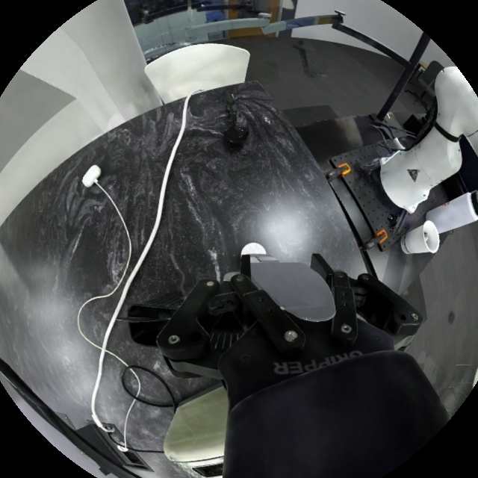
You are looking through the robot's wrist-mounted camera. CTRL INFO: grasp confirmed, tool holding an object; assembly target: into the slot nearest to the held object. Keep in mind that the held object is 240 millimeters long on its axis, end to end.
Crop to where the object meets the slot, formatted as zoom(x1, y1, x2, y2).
zoom(210, 190, 310, 290)
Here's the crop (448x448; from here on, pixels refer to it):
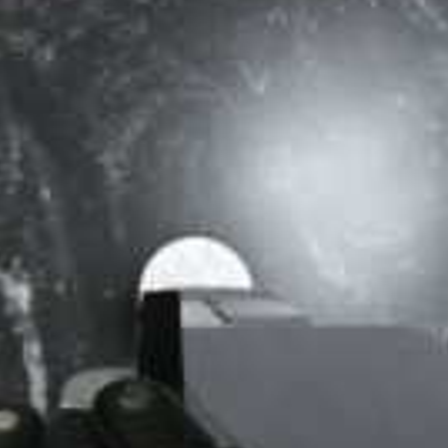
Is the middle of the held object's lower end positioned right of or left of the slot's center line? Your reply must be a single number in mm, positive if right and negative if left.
+14.8
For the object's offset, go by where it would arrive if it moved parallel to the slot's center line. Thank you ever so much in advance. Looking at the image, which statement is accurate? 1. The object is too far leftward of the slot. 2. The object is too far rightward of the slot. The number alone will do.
2
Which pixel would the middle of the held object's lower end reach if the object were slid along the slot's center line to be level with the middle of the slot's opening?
(236, 292)
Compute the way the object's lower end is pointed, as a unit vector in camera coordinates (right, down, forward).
[0.01, -0.02, 1.00]
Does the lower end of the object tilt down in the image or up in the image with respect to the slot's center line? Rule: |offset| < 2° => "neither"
up
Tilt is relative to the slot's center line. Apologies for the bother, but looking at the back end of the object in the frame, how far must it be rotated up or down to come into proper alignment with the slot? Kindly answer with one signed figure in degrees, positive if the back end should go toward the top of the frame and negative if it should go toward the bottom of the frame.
+12°
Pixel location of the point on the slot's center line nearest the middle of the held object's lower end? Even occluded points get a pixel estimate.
(196, 293)
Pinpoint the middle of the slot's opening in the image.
(196, 293)
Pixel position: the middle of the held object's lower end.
(236, 292)
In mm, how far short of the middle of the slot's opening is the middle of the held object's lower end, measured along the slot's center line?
Unclear from nearly end-on: roughly 0 to 25 mm. A side view would help.
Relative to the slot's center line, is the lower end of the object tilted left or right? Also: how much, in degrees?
right, 1°
